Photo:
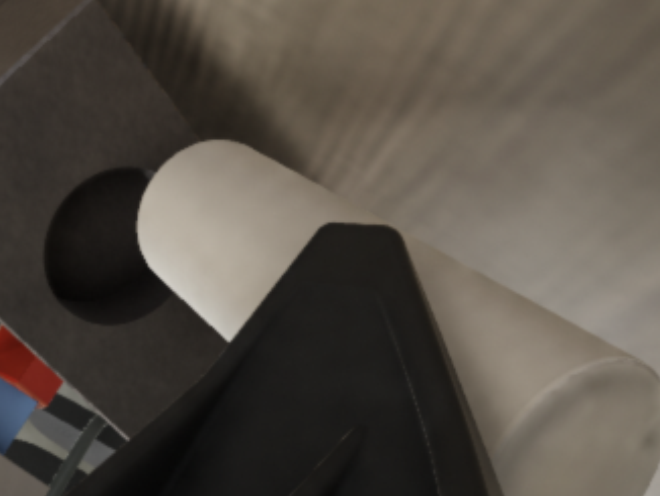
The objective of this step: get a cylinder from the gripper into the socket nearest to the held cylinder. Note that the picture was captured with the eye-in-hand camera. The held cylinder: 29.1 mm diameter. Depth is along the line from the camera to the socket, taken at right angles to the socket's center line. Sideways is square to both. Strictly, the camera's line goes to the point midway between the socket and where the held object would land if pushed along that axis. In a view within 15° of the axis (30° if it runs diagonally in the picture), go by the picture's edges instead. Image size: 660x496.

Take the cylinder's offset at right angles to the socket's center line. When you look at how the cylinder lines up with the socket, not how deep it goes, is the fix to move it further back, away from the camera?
No
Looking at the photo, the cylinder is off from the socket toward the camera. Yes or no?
No
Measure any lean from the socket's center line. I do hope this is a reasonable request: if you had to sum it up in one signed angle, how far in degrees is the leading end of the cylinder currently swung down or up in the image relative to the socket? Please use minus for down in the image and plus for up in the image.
+5°
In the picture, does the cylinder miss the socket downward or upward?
It misses upward in the picture.
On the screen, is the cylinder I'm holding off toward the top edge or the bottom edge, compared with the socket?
top
